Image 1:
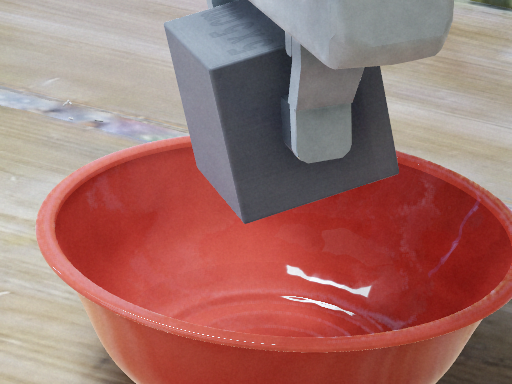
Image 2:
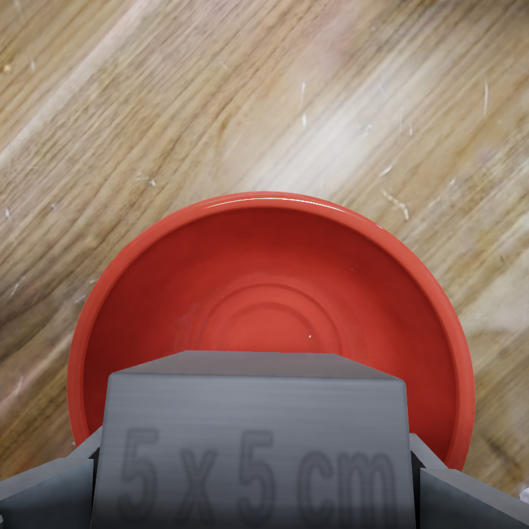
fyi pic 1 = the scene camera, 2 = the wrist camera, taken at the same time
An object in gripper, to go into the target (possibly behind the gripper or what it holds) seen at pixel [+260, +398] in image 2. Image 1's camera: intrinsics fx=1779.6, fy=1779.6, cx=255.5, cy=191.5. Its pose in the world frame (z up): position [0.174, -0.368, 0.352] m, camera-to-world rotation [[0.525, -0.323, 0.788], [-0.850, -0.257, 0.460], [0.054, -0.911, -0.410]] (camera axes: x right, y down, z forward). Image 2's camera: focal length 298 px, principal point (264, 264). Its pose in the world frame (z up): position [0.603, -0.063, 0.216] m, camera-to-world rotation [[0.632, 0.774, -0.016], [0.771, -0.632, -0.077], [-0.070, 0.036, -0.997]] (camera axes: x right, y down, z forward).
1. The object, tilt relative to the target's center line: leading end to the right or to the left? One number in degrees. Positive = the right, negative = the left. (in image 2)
-2

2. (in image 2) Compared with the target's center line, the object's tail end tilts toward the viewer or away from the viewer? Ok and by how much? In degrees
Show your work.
If it were straight, the object would be seen about 32° from end-on
It's seen about 18° from end-on
Its tail end leans 32 - 18 = 14° toward the viewer, so its leading end points away from the viewer
=> toward, 14°

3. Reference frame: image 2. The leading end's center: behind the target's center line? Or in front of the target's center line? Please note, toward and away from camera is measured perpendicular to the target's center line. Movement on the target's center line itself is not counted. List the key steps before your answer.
Image 2: leading end at (258, 434), target at (260, 398)
Image 1: leading end at (295, 171), target at (284, 223)
Let g be the gap along the axis, d the offset away from image 2's camera, and s the offset to the right in image 2
s ≈ 1.3 mm
In image 2 it looks 10.8 mm out along the axis: 0.45 g + 0.89 d - 0.01 s = 10.8
In image 1 it looks 17.5 mm out along the axis: 0.91 g + 0.09 d + 0.41 s = 17.5
Solving: g = 18.4 mm, d = 2.9 mm
=> behind
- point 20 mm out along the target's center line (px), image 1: (288, 168)
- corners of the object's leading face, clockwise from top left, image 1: (196, 168), (341, 122), (400, 174), (244, 225)
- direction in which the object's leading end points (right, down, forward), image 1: [0.20, 0.89, 0.42]
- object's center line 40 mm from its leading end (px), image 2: (255, 503)
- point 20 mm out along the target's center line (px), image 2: (255, 428)
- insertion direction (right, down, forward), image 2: [0.07, -0.04, 1.00]
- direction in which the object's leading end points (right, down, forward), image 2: [0.00, 0.20, 0.98]
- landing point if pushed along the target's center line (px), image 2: (262, 406)
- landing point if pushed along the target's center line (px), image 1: (292, 221)

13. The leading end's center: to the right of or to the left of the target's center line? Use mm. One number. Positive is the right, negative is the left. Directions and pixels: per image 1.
2.5
